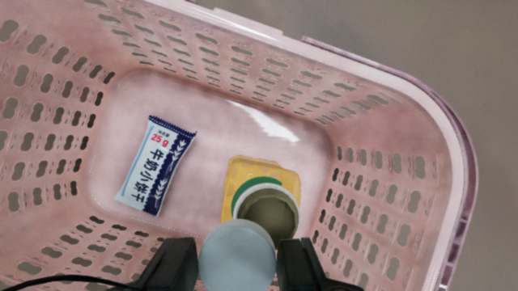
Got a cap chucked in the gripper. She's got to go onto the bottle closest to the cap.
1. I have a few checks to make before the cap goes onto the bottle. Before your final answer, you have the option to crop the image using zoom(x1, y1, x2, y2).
zoom(130, 81, 340, 291)
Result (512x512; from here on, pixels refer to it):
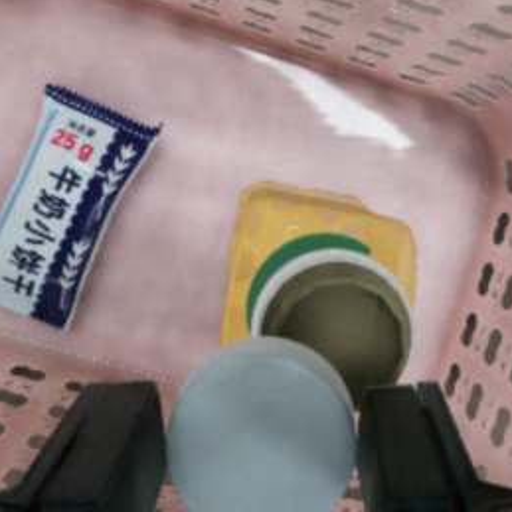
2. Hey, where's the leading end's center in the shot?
[264, 427]
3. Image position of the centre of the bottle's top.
[340, 346]
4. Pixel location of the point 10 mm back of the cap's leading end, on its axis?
[261, 443]
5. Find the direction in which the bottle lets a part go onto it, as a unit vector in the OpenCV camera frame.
[-0.08, -0.02, 1.00]
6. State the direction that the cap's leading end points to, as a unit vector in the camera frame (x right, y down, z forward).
[-0.02, 0.01, 1.00]
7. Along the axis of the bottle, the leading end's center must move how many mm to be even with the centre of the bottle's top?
18.1 mm
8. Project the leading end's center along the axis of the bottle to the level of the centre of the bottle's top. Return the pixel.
[262, 399]
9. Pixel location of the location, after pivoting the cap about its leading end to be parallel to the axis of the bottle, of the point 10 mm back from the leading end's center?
[264, 445]
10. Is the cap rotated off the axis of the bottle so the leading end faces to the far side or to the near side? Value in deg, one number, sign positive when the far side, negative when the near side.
3
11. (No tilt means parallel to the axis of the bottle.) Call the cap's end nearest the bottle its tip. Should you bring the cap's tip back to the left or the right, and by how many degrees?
The left, 3°
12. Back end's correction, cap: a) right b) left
a
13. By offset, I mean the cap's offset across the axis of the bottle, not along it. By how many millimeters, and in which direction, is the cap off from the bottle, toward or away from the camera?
8.0 mm away from the camera
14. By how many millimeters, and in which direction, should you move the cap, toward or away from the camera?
8.0 mm toward the camera
